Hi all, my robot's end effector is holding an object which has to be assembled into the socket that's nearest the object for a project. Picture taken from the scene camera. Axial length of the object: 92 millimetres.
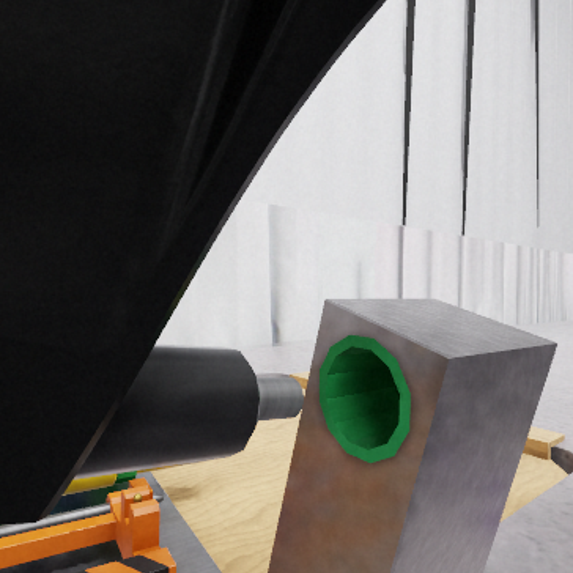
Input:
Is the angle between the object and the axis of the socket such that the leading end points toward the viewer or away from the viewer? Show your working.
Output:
If it were straight, the object would be seen about 53° from end-on
It's seen about 48° from end-on
Its back end leans 53 - 48 = 5° toward the viewer, so its leading end points away from the viewer
Answer: away
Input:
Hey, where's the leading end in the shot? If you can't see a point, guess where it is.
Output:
[291, 397]
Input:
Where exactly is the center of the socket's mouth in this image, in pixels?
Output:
[359, 397]
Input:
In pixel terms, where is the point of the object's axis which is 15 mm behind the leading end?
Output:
[206, 401]
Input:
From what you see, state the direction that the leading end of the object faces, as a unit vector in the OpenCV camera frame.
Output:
[0.76, 0.13, 0.64]
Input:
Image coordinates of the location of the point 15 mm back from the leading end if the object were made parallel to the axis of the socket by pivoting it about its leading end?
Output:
[202, 412]
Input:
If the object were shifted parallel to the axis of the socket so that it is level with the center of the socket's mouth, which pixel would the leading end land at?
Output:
[359, 386]
